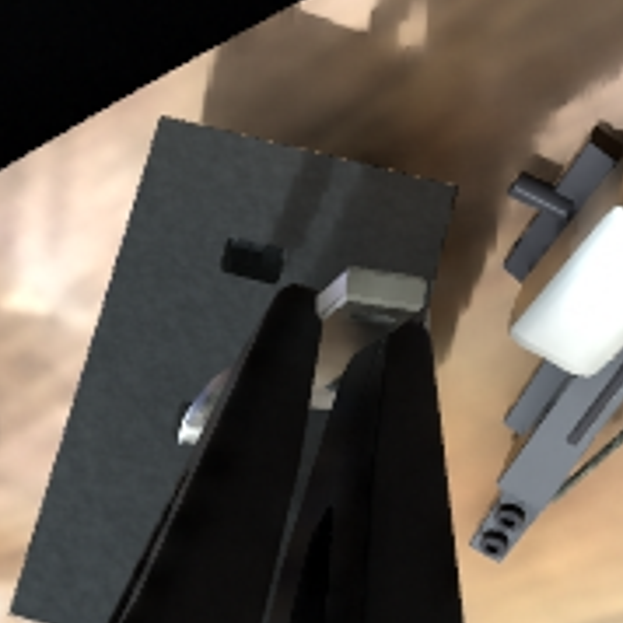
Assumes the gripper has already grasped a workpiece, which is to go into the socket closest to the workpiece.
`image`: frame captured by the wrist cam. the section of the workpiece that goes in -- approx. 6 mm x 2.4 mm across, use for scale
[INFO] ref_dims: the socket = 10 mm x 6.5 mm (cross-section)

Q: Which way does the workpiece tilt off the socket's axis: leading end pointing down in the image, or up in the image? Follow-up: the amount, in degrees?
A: 8° up
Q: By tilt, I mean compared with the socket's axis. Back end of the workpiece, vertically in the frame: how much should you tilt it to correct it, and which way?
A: 8°, up
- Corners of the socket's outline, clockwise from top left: (180, 399), (242, 415), (231, 453), (169, 437)
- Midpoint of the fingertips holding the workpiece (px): (337, 328)
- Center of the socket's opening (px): (205, 426)
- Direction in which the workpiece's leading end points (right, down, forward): [-0.03, 0.11, 0.99]
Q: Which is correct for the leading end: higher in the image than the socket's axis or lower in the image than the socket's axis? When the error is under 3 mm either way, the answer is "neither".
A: Lower
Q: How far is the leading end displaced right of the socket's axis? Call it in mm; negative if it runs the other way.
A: -2
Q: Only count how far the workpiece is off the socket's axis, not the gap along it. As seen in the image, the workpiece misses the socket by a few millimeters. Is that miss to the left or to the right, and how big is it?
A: To the left, 2 mm
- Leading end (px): (195, 435)
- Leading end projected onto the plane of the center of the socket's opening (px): (195, 452)
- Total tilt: 10°
